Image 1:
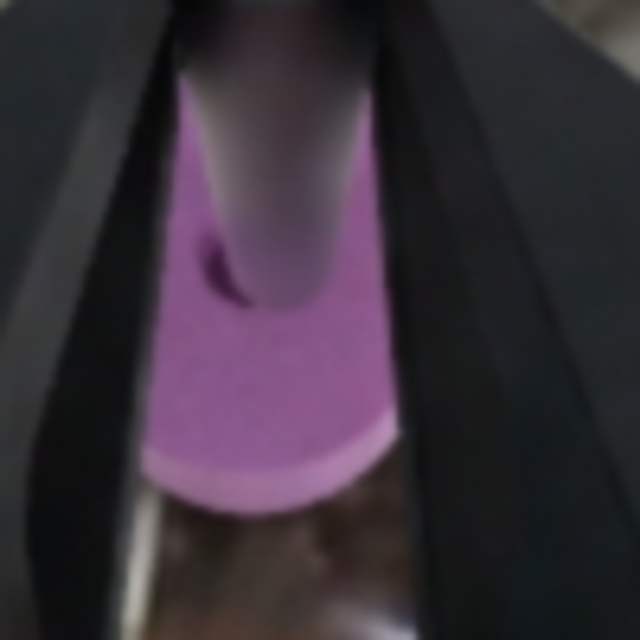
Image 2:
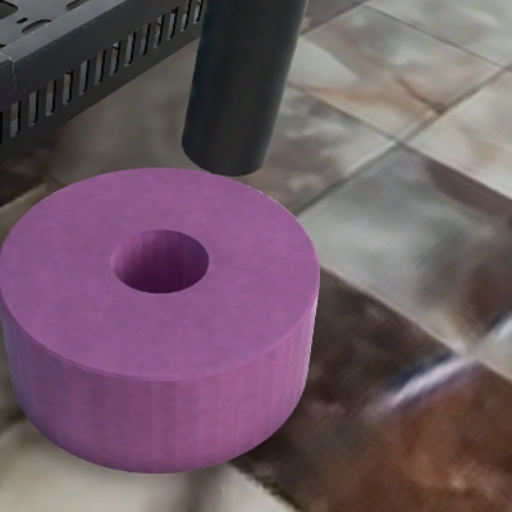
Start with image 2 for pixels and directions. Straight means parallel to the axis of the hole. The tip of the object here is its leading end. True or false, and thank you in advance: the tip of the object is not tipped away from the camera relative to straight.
False
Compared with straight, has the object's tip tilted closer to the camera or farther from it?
Farther from the camera.
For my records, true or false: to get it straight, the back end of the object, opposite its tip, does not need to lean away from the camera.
False
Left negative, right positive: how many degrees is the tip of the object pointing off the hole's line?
-7.6°
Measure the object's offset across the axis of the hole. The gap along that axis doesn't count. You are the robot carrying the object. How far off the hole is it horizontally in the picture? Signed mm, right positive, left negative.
+13.3 mm
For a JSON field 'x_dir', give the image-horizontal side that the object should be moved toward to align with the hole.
left
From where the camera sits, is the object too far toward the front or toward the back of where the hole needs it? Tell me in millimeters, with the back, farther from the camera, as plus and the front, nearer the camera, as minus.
-3.5 mm
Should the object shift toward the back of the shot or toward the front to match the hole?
Toward the back
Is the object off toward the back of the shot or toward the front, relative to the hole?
Toward the front
